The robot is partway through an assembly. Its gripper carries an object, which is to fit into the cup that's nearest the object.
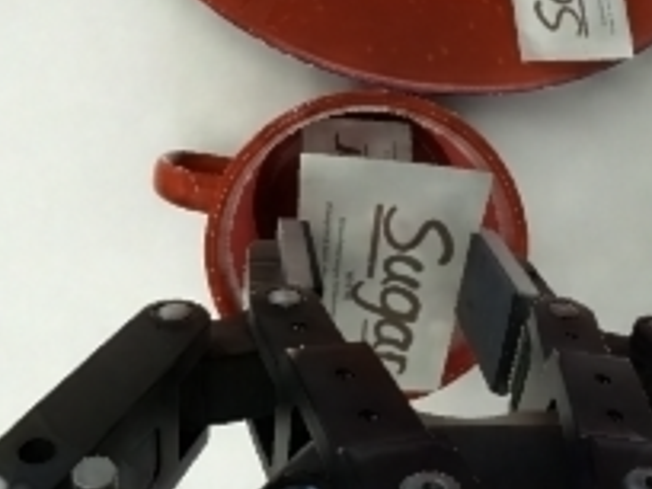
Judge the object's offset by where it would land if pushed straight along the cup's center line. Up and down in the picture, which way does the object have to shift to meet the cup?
Down

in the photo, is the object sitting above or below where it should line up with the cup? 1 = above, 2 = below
1

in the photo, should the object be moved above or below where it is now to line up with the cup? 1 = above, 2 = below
2

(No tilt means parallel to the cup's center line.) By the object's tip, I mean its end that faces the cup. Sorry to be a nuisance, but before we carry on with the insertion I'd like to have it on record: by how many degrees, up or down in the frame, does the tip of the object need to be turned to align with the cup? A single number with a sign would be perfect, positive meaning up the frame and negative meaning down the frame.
-15°

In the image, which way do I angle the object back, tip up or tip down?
Tip down

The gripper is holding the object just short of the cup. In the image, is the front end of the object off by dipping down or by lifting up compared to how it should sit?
up
